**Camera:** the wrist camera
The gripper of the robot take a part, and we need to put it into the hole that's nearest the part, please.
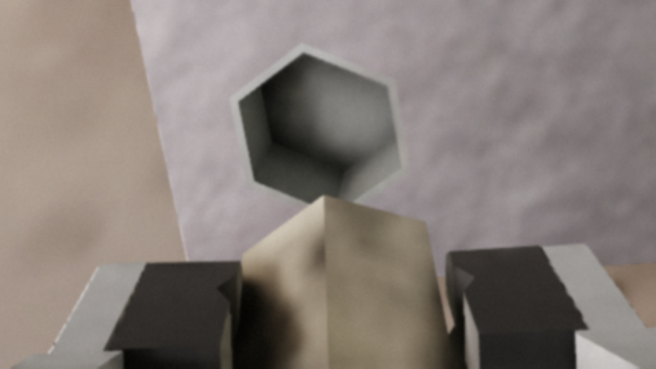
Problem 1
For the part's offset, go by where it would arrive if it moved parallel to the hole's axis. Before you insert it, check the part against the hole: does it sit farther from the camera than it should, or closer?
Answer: Closer
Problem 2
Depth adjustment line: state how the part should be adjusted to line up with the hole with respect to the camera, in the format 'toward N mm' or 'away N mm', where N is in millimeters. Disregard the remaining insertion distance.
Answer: away 3.9 mm
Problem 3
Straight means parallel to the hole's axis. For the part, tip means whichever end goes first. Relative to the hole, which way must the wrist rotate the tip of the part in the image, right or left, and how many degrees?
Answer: Right, 12 degrees
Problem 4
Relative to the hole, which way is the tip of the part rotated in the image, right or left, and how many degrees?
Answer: Left, 12 degrees
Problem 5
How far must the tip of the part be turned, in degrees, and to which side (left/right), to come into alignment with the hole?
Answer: 12 degrees, right
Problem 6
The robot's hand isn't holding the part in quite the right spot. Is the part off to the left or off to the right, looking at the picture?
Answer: It's off to the right.
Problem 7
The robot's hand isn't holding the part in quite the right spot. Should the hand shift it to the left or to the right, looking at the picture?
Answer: It should shift it to the left.
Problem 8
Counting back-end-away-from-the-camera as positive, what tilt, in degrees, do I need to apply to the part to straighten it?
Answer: -8 degrees
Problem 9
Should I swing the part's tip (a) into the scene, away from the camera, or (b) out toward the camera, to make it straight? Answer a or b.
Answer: a
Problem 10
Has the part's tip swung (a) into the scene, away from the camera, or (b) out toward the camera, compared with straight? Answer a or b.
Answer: b
